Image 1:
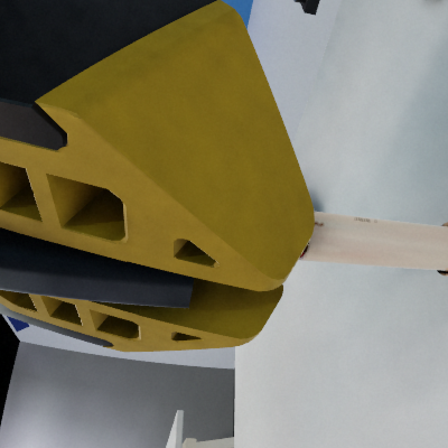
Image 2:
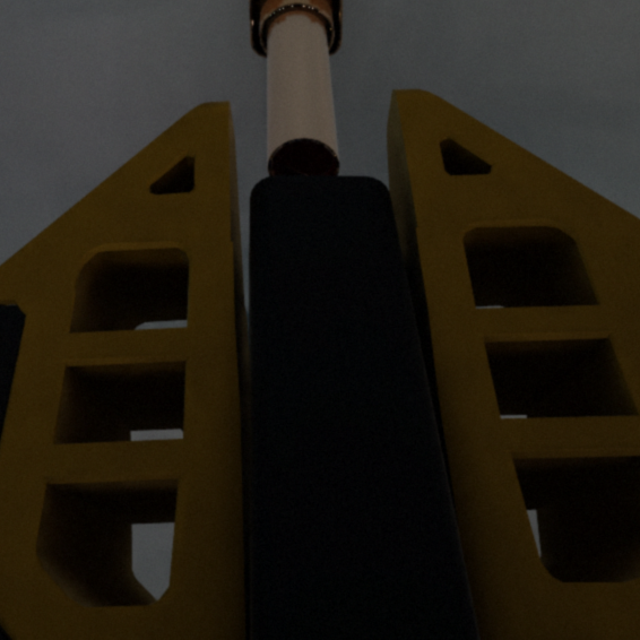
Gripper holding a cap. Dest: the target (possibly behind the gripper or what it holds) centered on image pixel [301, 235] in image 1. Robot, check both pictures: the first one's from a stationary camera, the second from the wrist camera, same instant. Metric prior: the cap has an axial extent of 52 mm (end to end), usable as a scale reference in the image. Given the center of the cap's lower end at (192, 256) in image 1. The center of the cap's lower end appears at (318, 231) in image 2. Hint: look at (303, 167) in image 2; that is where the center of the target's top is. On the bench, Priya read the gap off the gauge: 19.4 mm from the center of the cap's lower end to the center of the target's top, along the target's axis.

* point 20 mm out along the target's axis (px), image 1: (191, 223)
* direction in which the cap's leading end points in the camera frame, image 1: [0.99, 0.08, 0.11]
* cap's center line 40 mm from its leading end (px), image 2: (351, 575)
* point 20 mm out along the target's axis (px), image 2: (308, 278)
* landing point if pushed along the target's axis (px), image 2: (311, 127)
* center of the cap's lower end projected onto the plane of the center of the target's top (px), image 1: (302, 267)
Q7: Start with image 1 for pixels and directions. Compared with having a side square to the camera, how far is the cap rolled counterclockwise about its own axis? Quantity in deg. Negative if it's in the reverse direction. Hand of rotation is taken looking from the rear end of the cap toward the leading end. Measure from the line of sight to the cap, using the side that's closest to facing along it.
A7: 28
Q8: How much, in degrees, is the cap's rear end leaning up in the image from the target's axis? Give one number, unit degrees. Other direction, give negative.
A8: -3
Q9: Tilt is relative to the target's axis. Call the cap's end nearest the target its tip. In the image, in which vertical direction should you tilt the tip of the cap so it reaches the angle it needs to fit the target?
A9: Down
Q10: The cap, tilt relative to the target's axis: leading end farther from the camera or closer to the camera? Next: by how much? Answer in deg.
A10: 0°
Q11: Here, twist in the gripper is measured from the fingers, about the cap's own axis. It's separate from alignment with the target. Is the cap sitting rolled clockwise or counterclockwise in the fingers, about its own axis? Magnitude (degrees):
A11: clockwise, 4°
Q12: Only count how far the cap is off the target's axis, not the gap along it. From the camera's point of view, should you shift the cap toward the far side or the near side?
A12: The far side
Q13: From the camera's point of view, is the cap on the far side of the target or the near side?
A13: The near side
